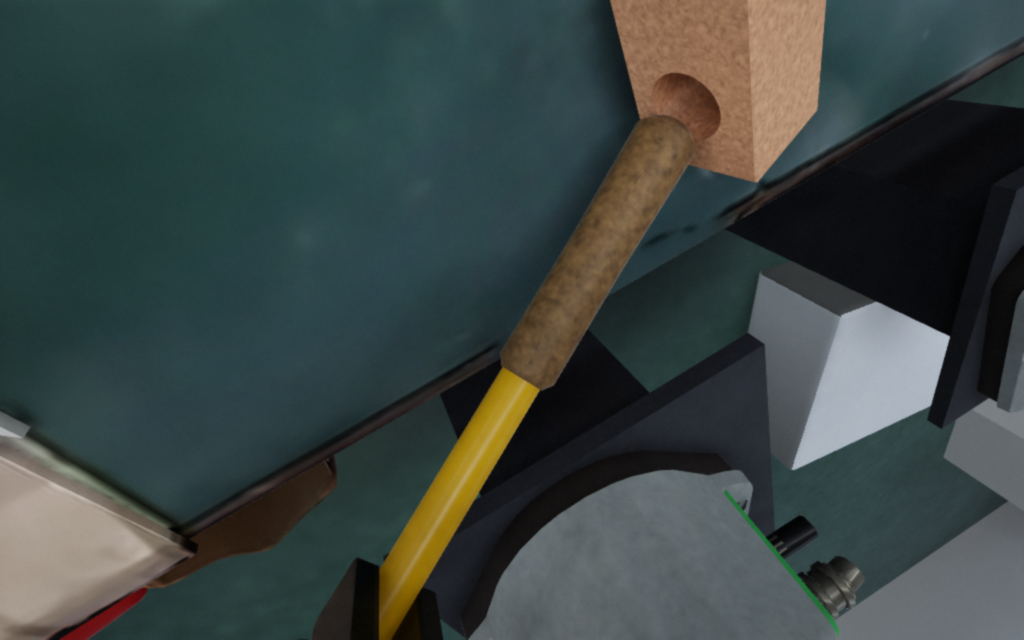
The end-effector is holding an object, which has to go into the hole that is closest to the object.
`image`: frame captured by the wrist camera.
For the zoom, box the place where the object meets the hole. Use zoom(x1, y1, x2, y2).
zoom(490, 0, 850, 360)
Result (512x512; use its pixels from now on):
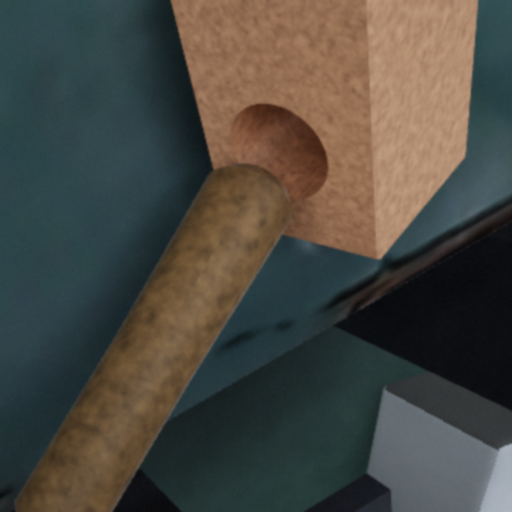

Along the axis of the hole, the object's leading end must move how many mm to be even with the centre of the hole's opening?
4.0 mm

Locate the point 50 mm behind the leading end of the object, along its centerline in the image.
(131, 394)

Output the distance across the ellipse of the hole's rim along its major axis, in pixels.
111 px

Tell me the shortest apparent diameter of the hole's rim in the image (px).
79 px

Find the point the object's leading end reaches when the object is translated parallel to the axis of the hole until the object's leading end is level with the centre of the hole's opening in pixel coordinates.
(267, 174)

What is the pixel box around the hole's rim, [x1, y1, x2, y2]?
[230, 103, 328, 199]

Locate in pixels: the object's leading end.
(255, 187)

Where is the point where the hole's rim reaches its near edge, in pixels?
(305, 121)

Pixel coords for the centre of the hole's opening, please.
(277, 153)

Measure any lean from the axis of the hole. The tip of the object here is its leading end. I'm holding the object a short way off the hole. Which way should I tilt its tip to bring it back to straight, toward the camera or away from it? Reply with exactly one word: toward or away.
away

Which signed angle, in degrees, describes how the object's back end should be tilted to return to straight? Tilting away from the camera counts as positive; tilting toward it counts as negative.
-3°

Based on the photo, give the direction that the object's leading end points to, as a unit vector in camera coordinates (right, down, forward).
[0.52, -0.85, 0.08]

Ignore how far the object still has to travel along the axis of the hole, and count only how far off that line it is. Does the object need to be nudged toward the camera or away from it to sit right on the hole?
Toward it

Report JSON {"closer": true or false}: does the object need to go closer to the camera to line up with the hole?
{"closer": true}

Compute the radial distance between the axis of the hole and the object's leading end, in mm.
6.4 mm
